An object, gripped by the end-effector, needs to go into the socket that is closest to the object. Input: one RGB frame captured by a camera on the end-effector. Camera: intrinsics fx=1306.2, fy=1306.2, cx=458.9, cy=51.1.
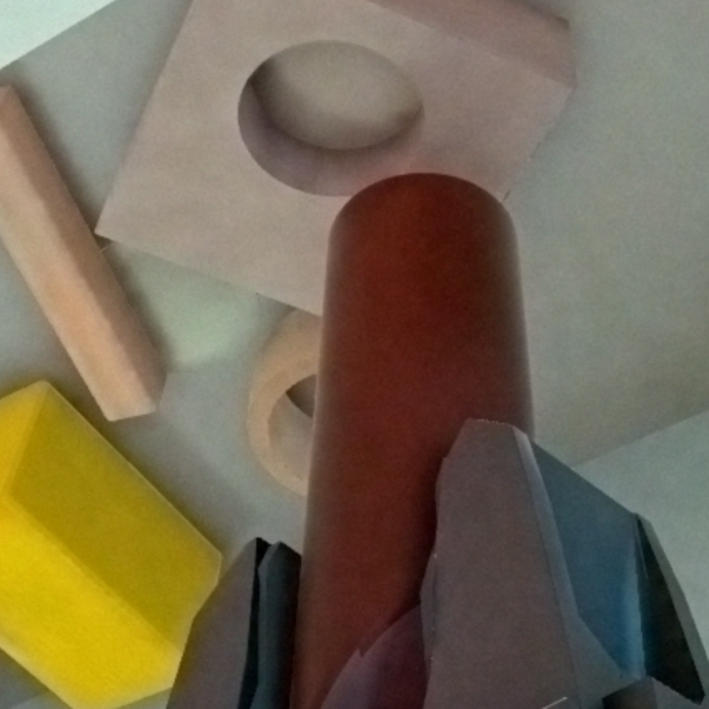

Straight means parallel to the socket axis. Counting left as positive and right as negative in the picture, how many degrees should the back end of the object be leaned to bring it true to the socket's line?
2.1°

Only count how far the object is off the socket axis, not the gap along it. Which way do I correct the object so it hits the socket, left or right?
left

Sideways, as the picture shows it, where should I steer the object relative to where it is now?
Further left

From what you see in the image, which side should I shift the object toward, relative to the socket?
The left

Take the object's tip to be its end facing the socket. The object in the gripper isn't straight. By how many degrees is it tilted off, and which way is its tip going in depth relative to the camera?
3.6°, tip toward the camera

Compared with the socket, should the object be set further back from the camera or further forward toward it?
Further forward

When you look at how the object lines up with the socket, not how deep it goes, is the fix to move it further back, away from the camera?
No
